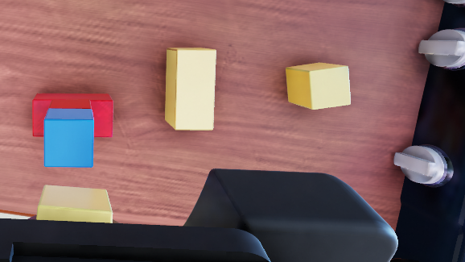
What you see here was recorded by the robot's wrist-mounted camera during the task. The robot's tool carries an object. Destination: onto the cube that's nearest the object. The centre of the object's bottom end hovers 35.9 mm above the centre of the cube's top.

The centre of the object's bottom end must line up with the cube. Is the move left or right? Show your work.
Leading end at [72, 217], cube at [68, 143]
Gap along the axis ≈ 35.9 mm
Pushed straight on, it lands at [73, 184]
Its miss has a component of 5.7 px right
Scale that way ≈ 1.72 px/mm
Offset = 5.7 / 1.72 = 3.3 mm
Final answer: Left
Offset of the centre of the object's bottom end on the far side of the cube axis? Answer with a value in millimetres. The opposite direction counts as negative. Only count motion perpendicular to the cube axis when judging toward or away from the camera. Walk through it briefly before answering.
Leading end at [72, 217], cube at [68, 143]
Gap along the axis ≈ 35.9 mm
Pushed straight on, it lands at [73, 184]
Its miss has a component of 40.2 px away from the camera
Scale that way ≈ 1.67 px/mm
Offset = 40.2 / 1.67 = 24.1 mm
Final answer: 24.1
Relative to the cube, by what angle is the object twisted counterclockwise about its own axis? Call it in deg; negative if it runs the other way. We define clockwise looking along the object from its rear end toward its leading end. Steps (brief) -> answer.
Across its leading end, its midline runs from [40, 214] to [104, 219]
Matched to the cube, that would run from [40, 216] to [104, 217]
So it's rolled about 3° clockwise
Final answer: -3
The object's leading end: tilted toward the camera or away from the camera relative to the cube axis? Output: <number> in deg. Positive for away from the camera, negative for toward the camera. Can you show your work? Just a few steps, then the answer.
If it were straight, the object would be seen about 29° from end-on
It's seen about 21° from end-on
Its rear end leans 29 - 21 = 8° toward the camera, so its leading end points away from the camera
Final answer: 8
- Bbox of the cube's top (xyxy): [43, 118, 94, 168]
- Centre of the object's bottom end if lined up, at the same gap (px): [67, 168]
